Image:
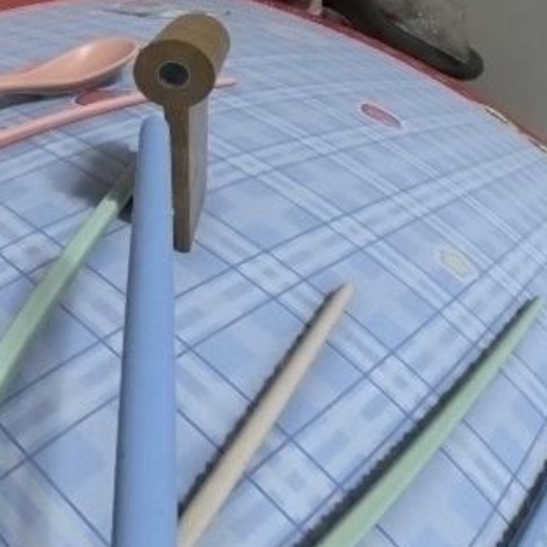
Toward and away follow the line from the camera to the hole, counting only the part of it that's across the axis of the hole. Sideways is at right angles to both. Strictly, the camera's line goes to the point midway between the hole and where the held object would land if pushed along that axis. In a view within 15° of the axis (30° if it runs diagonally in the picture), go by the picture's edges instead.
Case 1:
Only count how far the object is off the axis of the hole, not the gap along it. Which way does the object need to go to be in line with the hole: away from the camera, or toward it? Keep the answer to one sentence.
It needs to go away from the camera.

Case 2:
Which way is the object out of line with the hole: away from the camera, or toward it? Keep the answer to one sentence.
It is out of line toward the camera.

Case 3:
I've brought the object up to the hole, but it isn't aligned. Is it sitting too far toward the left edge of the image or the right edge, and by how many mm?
The right edge, 1.6 mm

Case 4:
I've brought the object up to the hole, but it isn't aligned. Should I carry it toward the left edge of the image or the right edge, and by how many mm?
The left edge, 1.6 mm

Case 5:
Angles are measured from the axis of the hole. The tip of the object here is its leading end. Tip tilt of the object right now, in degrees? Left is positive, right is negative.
+11°

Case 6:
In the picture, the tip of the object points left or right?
left
